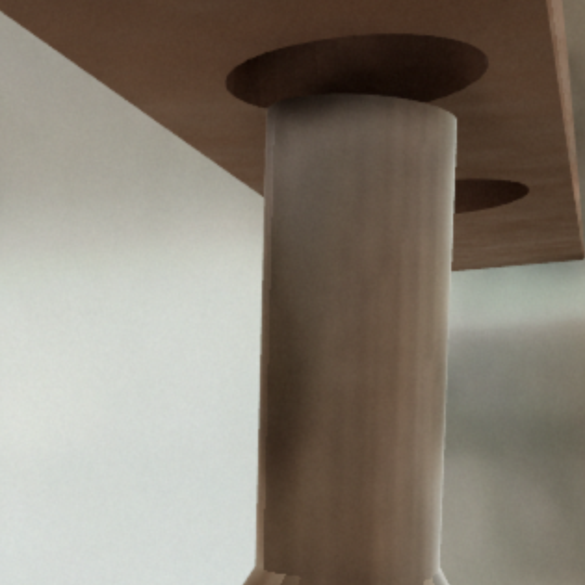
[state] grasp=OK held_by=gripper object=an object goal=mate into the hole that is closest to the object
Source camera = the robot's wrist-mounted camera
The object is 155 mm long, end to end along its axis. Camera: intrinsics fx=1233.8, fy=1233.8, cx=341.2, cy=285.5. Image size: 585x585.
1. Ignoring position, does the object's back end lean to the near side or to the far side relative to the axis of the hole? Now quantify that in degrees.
0.0°
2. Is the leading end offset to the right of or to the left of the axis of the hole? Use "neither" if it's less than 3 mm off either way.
neither
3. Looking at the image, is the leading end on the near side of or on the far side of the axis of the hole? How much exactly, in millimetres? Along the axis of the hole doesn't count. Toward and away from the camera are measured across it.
far side, 1.8 mm
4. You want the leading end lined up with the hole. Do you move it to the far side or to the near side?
near side
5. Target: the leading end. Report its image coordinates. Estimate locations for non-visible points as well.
(361, 113)
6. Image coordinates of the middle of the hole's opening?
(356, 77)
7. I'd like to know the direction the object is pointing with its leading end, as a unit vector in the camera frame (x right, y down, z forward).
[0.07, -0.99, 0.13]
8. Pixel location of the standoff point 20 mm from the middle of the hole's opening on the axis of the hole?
(371, 305)
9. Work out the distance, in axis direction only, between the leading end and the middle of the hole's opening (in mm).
2.8 mm
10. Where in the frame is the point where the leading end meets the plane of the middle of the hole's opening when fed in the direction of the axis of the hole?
(359, 83)
